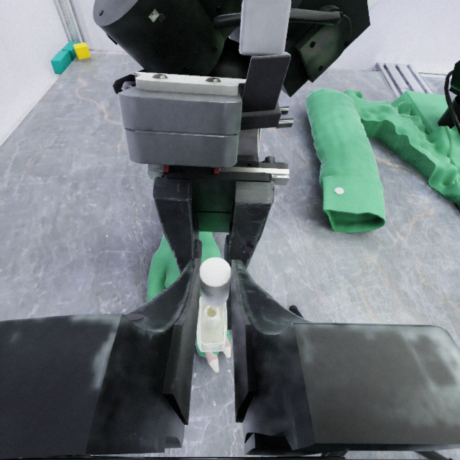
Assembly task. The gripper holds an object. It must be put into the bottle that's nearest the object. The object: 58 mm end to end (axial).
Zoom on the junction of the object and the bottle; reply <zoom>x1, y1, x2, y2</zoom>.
<zoom>160, 260, 260, 360</zoom>
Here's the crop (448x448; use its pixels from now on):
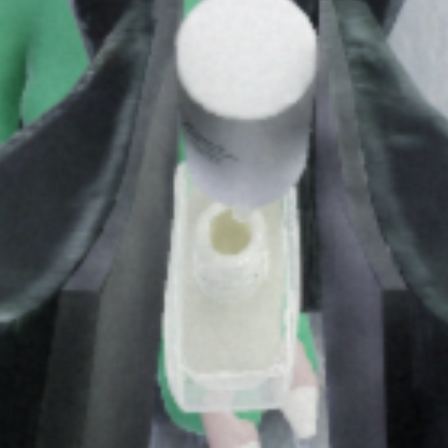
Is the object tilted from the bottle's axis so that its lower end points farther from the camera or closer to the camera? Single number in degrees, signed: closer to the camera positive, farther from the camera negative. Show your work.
If it were straight, the object would be seen about 21° from end-on
It's seen about 17° from end-on
Its back end leans 21 - 17 = 4° closer to the camera, so its lower end points farther from the camera
Answer: -4
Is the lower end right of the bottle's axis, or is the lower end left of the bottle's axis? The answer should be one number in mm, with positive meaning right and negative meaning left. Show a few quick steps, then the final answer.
Lower end at [246, 212], bottle at [230, 231]
Gap along the axis ≈ 7.9 mm
Pushed straight in, it lands at [245, 231]
Its miss has a component of 15.6 px right
Scale that way ≈ 6.67 px/mm
Offset = 15.6 / 6.67 = 2.3 mm
Answer: 2.3
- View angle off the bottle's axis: 20°
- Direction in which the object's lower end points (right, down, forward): [-0.05, 0.53, 0.85]
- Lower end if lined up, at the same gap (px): [230, 212]
